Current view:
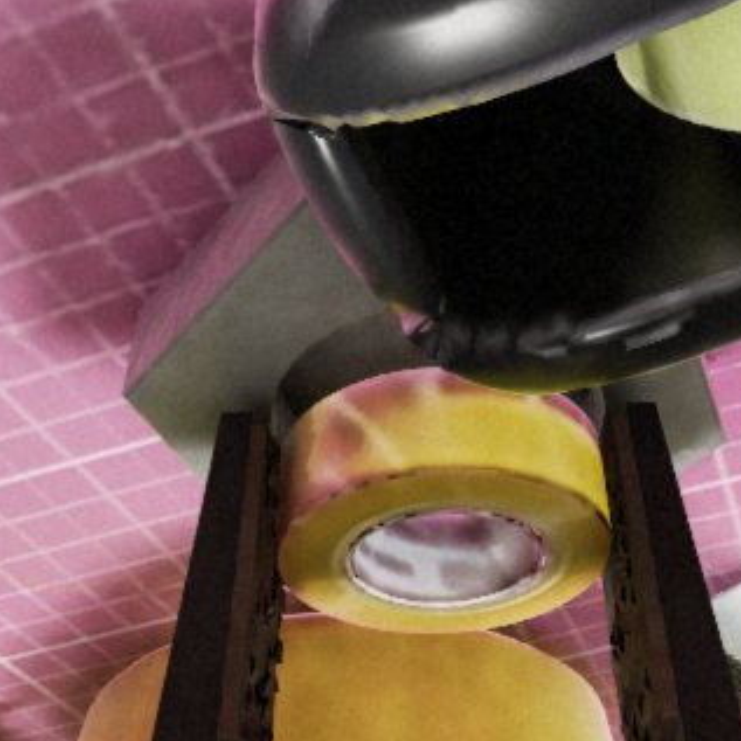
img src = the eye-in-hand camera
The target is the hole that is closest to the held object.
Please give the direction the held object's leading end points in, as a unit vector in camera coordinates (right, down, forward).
[-0.07, -0.80, 0.59]

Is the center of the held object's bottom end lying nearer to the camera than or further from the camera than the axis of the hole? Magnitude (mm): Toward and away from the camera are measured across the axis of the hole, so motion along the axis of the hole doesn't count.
further, 2.3 mm

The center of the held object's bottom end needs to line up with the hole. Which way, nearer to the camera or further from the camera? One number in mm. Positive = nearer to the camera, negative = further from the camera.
+2.3

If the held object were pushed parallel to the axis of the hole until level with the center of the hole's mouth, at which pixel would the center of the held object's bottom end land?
(440, 433)

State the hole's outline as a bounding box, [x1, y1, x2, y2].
[271, 305, 604, 518]

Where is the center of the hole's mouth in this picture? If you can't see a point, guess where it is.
(440, 423)

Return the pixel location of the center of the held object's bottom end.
(441, 462)

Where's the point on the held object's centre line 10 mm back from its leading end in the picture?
(444, 523)

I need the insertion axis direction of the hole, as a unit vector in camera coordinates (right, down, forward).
[-0.07, -0.75, 0.66]

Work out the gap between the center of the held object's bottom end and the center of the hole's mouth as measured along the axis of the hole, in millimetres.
5.3 mm

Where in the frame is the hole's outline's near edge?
(435, 305)

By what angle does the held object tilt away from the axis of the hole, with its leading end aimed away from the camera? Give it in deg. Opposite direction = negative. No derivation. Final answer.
-4.8

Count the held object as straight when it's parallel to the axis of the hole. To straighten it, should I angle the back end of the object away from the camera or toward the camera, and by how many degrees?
Toward the camera, 4.8 degrees

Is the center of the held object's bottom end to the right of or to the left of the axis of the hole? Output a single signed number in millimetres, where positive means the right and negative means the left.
+0.1

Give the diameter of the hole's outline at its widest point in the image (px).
333 px

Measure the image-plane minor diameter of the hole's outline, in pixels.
213 px

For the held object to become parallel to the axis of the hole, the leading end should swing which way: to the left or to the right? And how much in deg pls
right, 0.2°
